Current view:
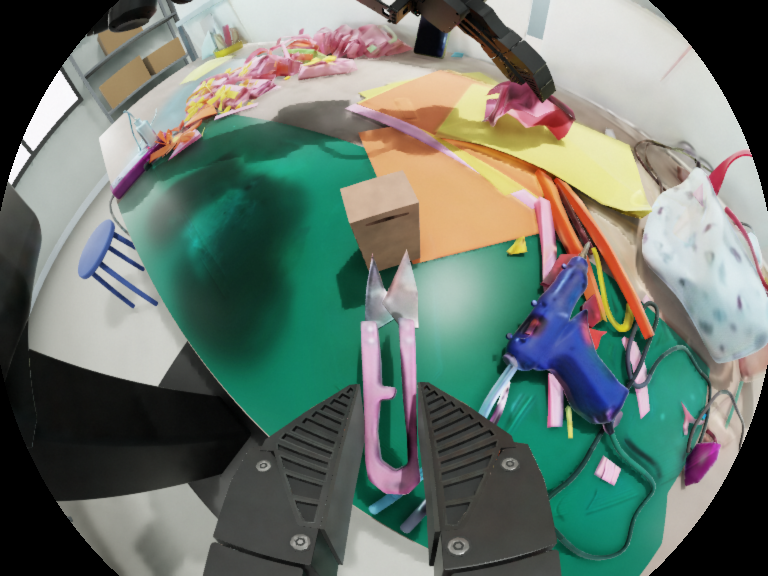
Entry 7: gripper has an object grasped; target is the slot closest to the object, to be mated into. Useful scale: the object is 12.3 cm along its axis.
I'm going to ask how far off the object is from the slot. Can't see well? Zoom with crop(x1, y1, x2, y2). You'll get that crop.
crop(270, 170, 530, 430)
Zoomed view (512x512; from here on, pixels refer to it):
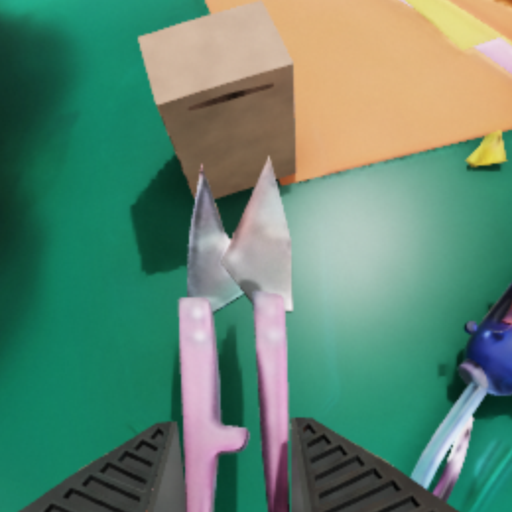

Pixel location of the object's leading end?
(235, 160)

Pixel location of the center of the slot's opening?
(231, 96)

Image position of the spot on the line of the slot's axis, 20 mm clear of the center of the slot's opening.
(250, 146)

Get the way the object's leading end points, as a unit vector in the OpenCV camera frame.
[-0.02, -0.87, 0.50]

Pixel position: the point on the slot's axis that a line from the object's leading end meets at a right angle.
(254, 158)

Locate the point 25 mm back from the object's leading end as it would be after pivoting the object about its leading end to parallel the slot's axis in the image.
(261, 237)

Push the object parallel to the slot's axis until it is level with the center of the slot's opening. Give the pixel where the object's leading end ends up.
(212, 97)

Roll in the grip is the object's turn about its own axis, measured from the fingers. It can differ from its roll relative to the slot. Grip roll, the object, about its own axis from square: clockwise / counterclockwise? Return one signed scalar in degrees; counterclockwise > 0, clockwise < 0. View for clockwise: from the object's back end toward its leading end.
6

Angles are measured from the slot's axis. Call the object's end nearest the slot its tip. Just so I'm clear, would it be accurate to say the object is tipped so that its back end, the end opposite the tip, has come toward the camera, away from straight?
Yes

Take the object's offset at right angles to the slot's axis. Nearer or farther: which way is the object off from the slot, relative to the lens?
Nearer

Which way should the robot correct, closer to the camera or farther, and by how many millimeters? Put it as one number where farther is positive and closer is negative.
+3 mm

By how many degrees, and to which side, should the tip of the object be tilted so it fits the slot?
13° to the left

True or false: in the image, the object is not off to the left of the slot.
False

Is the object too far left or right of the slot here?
left
